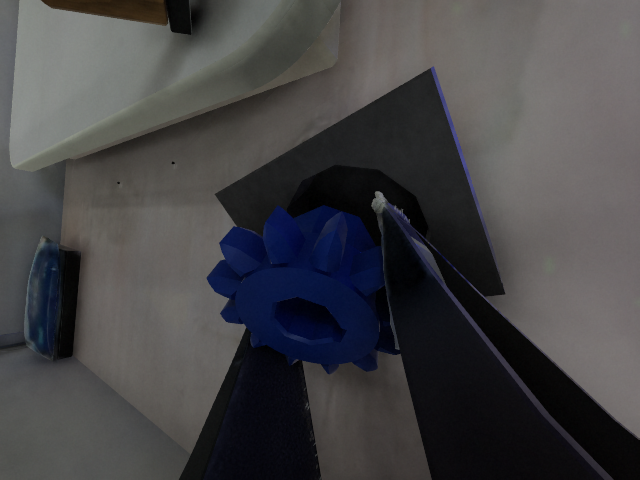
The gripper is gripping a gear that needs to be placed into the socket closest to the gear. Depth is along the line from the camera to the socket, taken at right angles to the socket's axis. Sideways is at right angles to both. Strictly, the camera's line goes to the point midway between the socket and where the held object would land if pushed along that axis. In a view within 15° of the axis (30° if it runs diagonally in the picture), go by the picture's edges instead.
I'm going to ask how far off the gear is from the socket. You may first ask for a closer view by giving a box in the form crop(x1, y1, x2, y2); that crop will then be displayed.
crop(210, 60, 510, 360)
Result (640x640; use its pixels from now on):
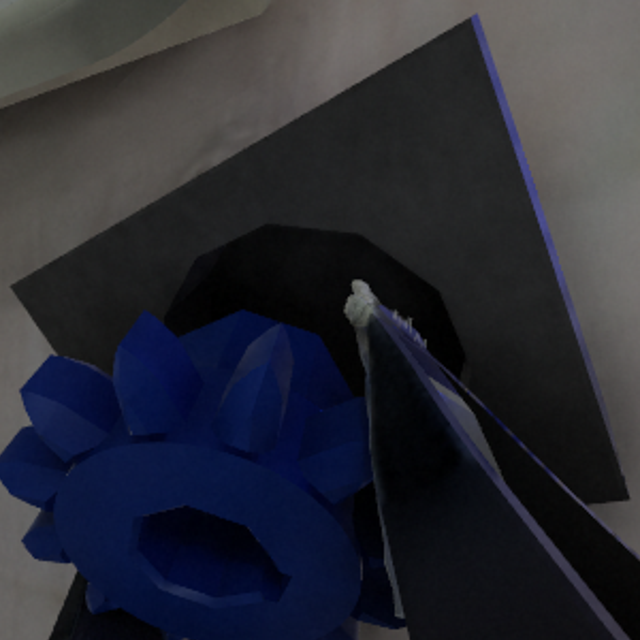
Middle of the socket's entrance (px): (302, 377)
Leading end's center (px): (256, 392)
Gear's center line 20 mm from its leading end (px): (223, 492)
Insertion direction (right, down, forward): [0.36, -0.52, 0.77]
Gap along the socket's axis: 4 mm
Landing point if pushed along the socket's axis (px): (265, 378)

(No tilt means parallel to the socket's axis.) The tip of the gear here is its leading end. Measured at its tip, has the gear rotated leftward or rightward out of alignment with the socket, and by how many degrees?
Leftward, 8°

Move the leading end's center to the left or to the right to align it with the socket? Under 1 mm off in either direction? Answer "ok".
Right

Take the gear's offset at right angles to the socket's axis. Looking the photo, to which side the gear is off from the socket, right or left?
Left

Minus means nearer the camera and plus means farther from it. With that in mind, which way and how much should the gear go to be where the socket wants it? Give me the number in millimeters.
-4 mm

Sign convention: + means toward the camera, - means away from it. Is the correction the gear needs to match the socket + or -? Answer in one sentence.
The correction is +.
